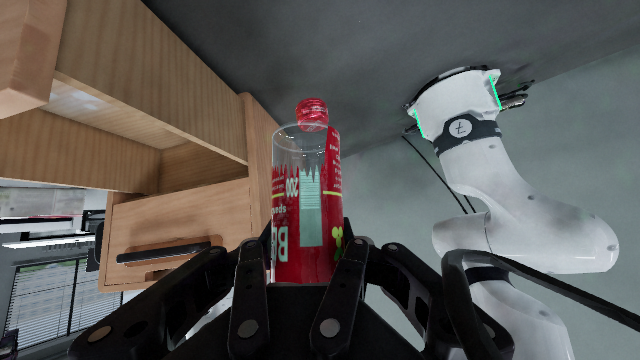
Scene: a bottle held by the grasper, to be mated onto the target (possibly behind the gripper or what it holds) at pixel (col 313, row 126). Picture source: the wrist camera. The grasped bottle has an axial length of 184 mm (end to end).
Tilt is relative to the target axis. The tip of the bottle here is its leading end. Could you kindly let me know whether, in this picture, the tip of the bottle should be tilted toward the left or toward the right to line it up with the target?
The tip should be tilted toward the left.
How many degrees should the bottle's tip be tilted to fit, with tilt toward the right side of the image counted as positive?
-6°
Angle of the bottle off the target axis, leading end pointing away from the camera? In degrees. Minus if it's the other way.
0
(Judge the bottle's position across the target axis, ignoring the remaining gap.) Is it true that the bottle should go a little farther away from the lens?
Yes
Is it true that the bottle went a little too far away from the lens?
No
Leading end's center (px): [306, 134]
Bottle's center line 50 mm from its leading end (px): [307, 195]
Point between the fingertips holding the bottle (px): [309, 226]
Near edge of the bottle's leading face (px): [302, 118]
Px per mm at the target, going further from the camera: 0.6
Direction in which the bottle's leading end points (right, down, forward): [-0.03, -0.97, 0.23]
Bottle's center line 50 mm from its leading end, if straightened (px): [314, 194]
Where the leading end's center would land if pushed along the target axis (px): [304, 122]
